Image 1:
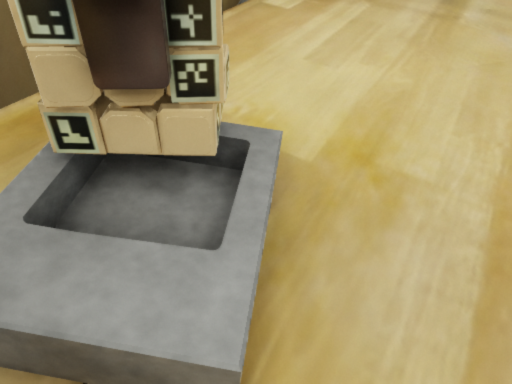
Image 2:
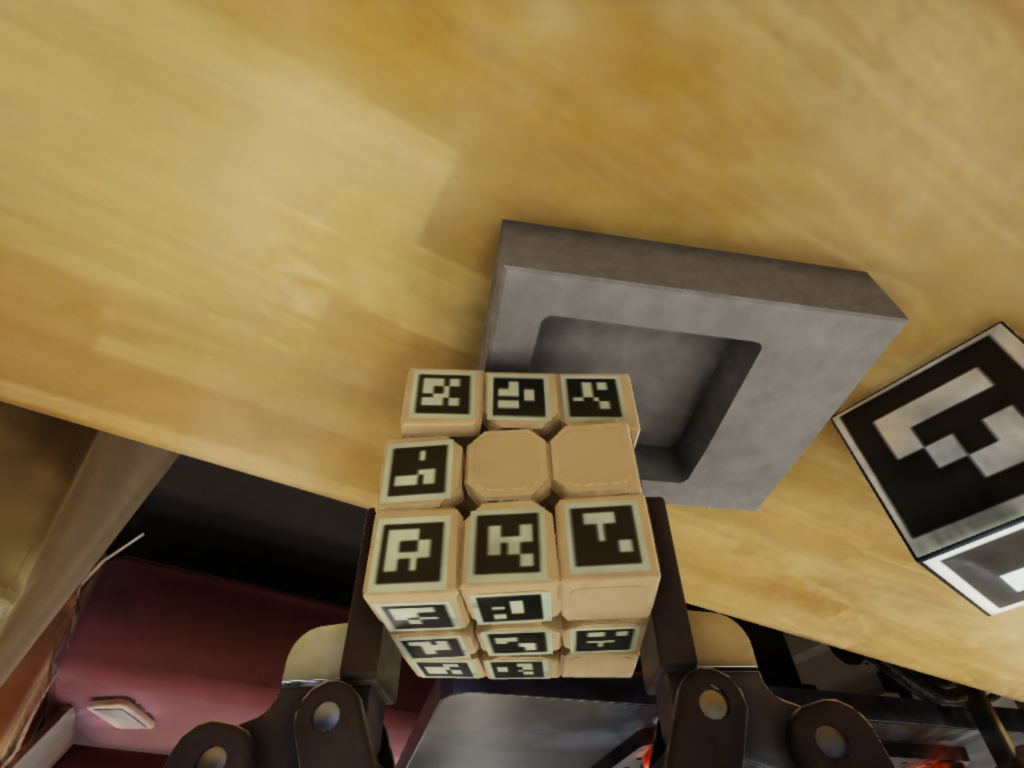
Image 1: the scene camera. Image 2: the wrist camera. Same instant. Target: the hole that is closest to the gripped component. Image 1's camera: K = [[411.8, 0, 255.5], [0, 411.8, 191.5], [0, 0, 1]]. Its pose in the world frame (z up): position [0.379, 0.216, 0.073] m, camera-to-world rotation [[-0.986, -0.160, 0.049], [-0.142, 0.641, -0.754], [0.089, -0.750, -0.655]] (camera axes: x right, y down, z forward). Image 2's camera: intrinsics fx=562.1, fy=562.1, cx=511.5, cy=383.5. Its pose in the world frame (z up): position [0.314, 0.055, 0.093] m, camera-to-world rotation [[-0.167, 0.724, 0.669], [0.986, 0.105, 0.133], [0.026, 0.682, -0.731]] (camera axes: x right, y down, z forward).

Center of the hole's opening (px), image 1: [152, 175]
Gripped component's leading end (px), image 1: [151, 115]
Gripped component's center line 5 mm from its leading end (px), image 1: [150, 104]
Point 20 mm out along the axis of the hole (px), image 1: [147, 125]
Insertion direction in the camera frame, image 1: [-0.09, 0.75, 0.65]
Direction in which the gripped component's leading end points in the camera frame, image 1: [-0.02, 0.76, 0.65]
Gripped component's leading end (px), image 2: [516, 437]
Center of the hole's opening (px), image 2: [624, 411]
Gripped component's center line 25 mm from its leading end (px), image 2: [519, 514]
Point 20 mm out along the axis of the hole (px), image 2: [637, 466]
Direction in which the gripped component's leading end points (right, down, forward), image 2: [-0.02, -0.73, 0.69]
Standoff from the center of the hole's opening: 4.6 mm
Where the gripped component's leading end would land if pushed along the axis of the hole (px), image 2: [516, 425]
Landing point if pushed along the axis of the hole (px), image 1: [152, 125]
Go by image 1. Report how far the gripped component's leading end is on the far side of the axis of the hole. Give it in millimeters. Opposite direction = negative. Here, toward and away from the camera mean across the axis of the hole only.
31.4
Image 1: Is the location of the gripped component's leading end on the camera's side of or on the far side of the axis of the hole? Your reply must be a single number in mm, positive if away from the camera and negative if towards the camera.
31.4
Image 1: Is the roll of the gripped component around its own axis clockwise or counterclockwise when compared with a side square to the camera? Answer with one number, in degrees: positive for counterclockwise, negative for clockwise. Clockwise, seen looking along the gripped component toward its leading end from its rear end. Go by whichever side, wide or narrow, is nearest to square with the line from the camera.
-17
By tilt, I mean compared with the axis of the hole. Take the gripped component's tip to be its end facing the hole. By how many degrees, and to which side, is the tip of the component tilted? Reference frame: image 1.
4° to the right
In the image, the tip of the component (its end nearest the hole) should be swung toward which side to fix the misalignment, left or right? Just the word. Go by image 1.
left
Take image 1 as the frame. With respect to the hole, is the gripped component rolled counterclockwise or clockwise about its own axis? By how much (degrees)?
7° counterclockwise
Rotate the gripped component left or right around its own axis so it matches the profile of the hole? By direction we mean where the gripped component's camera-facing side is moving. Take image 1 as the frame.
Left
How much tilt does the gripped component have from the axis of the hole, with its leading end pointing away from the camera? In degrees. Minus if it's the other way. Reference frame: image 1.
-1
